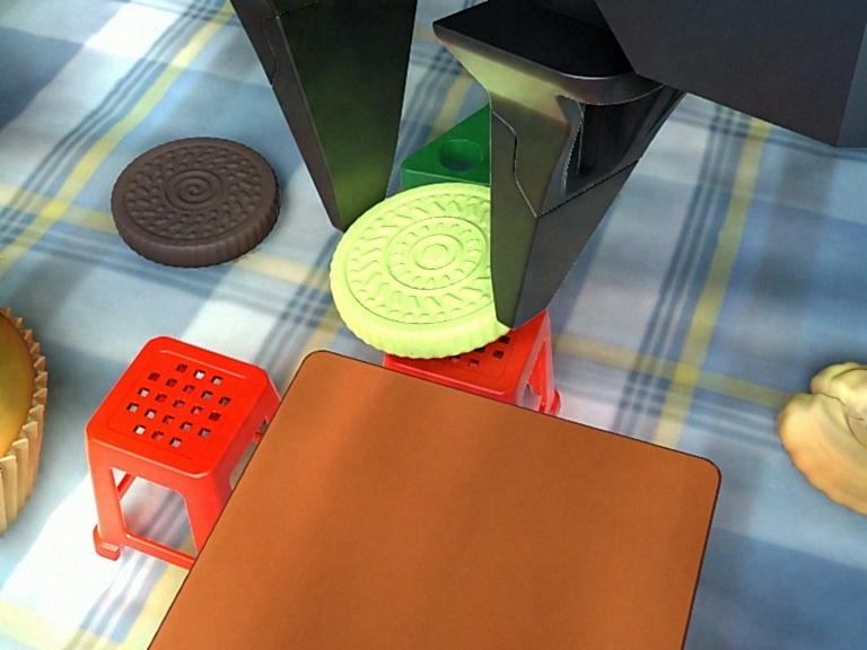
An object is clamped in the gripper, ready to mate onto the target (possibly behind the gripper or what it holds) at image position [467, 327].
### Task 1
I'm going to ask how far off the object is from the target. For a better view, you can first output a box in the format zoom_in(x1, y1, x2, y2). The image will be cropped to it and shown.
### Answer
zoom_in(260, 150, 610, 500)
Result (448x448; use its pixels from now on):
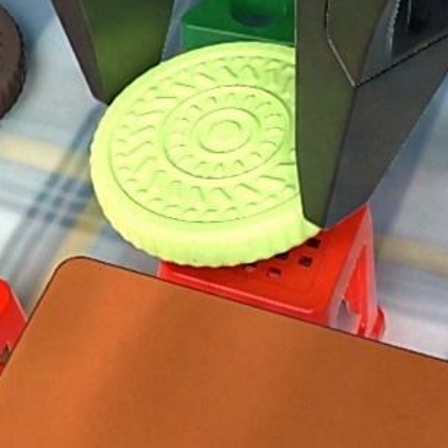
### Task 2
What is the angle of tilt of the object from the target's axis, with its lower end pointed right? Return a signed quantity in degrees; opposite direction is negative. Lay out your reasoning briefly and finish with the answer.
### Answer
Lower end at [232, 164]
10 mm back along its center line: [221, 119]
If it were straight, that would be at [232, 121]
The difference has a component of 11.1 px left
At about 6.4 px/mm, that's 11.1 / 6.4 = 1.7 mm
Its top leans asin(1.7 / 10) = 10° that way, so its lower end points right
Answer: 10
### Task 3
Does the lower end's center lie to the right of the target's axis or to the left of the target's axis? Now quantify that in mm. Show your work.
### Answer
Lower end at [232, 164], target at [266, 227]
Gap along the axis ≈ 7.5 mm
Pushed straight on, it lands at [231, 195]
Its miss has a component of 35.9 px left
Scale that way ≈ 6.1 px/mm
Offset = 35.9 / 6.1 = 5.9 mm
Answer: left, 5.9 mm
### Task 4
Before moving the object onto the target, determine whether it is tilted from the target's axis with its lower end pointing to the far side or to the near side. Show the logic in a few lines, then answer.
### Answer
Lower end at [232, 164]
10 mm back along its center line: [221, 119]
If it were straight, that would be at [232, 121]
The difference has a component of 2.0 px to the far side
At about 4.61 px/mm, that's 2.0 / 4.61 = 0.4 mm
Its top leans asin(0.4 / 10) = 2° that way, so its lower end points to the near side
Answer: near side
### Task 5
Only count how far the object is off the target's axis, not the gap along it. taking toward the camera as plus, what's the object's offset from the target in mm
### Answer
-6.7 mm
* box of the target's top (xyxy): [152, 144, 375, 319]
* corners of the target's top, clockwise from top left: [214, 144], [375, 187], [324, 319], [152, 269]
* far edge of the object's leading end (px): [237, 72]
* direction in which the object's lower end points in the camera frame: [0.16, 0.67, 0.72]
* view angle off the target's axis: 40°
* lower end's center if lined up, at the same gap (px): [267, 197]
